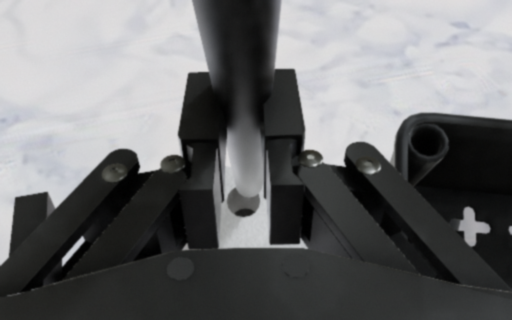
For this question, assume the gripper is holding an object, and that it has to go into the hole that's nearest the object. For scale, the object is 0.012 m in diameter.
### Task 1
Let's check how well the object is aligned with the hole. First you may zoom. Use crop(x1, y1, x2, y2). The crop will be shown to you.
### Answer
crop(200, 130, 320, 250)
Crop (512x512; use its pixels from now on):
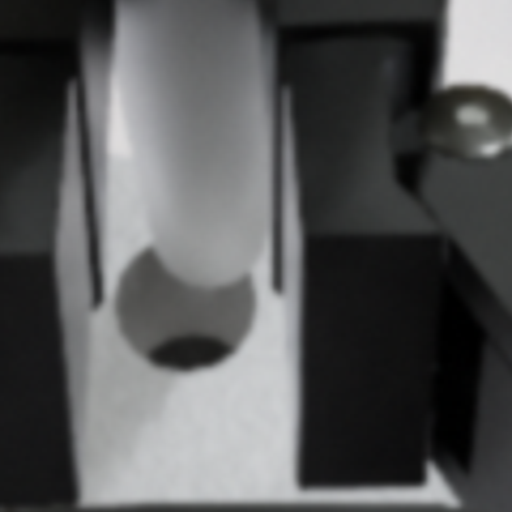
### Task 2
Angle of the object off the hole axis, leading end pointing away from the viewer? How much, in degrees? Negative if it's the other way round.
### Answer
12
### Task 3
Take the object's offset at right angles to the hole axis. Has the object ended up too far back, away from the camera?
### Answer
Yes
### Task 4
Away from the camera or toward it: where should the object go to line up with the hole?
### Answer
Toward it
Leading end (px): [209, 231]
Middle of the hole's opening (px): [185, 302]
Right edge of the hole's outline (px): [257, 297]
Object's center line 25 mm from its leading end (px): [207, 191]
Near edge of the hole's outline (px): [189, 371]
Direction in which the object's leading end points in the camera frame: [0.00, 0.20, 0.98]
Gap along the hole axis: 14.0 mm
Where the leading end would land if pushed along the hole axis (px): [211, 275]
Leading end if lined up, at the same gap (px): [182, 259]
